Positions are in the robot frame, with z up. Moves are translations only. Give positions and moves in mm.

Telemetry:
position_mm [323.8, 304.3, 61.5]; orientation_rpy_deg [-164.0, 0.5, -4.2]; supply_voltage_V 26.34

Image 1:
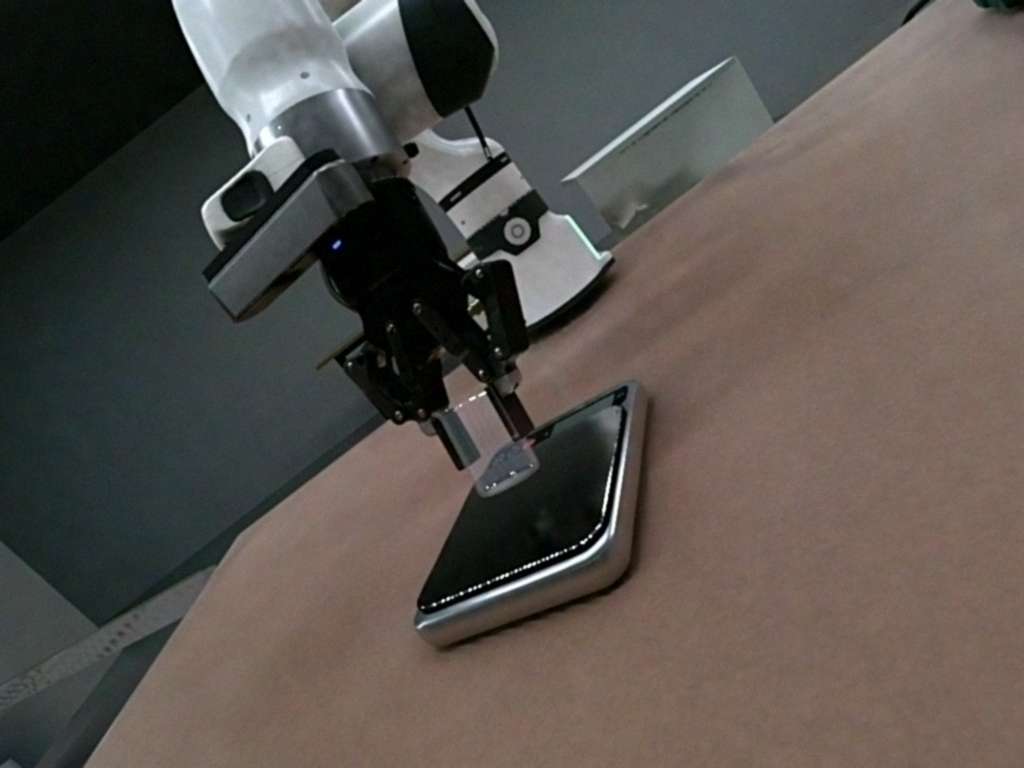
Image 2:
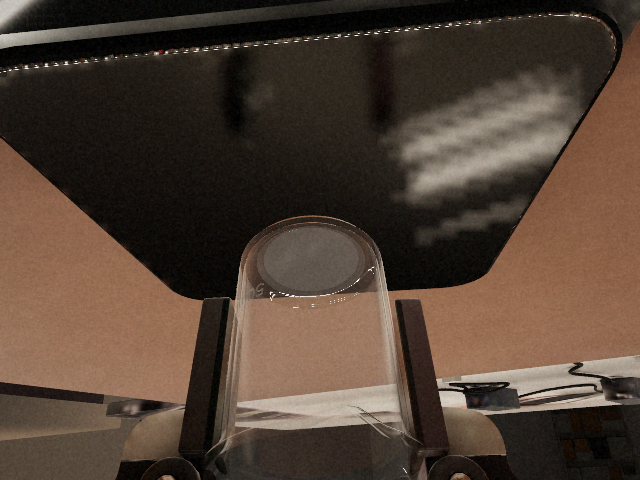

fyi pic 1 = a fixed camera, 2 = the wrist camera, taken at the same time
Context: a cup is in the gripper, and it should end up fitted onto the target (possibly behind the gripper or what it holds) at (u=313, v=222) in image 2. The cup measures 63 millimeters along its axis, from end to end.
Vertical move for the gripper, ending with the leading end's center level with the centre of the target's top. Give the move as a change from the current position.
[0.0, 0.0, -14.0]

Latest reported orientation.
[-164.0, 0.5, -4.2]
